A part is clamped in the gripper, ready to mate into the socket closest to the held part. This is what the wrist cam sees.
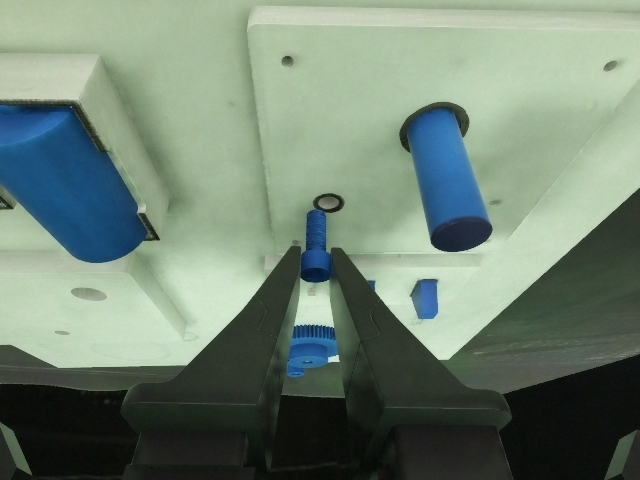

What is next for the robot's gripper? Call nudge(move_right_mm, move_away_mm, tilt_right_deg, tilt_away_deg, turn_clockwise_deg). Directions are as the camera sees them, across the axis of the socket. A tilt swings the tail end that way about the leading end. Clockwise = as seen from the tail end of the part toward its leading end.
nudge(5.2, -3.9, 2, 0, 0)
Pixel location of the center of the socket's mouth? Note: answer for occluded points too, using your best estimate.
[328, 203]
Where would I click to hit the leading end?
[316, 215]
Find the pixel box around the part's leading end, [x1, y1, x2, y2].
[306, 209, 326, 221]
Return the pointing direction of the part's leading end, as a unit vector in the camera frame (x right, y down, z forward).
[0.01, -0.84, 0.55]
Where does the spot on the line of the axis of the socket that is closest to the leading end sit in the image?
[328, 209]
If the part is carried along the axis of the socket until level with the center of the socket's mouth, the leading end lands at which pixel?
[316, 210]
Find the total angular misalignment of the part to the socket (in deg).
2
